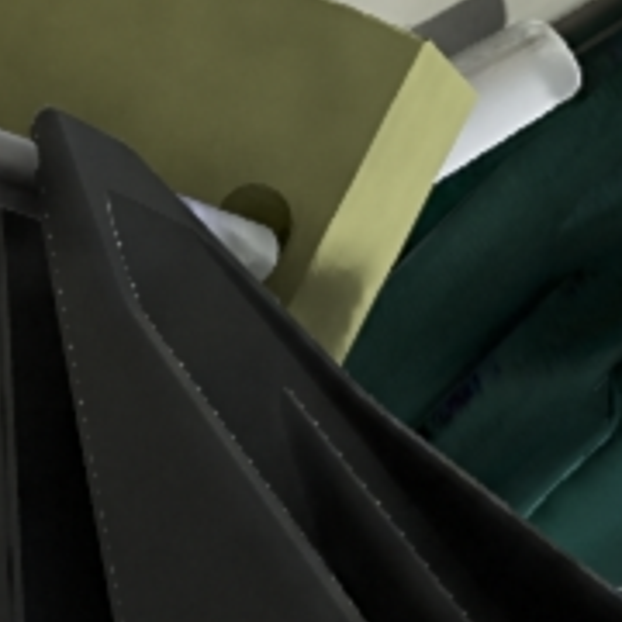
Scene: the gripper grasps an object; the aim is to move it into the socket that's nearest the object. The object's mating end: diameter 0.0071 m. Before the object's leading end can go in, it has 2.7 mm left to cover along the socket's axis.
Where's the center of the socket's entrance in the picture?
[252, 224]

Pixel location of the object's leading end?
[254, 254]

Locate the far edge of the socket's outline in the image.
[216, 211]

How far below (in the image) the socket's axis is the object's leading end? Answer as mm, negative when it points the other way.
3.2

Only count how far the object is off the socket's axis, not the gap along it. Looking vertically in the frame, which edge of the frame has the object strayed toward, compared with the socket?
The bottom edge

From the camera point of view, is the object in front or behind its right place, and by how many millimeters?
In front, 2.8 mm

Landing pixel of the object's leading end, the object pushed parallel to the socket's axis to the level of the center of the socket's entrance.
[263, 257]

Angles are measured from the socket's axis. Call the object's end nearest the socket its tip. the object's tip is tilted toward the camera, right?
yes

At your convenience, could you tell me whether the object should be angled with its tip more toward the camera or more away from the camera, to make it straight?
Away

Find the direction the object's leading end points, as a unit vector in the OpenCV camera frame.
[0.67, 0.26, 0.70]

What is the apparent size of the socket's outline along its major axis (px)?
85

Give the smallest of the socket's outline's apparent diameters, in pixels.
76

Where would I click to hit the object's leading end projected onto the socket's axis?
[243, 221]
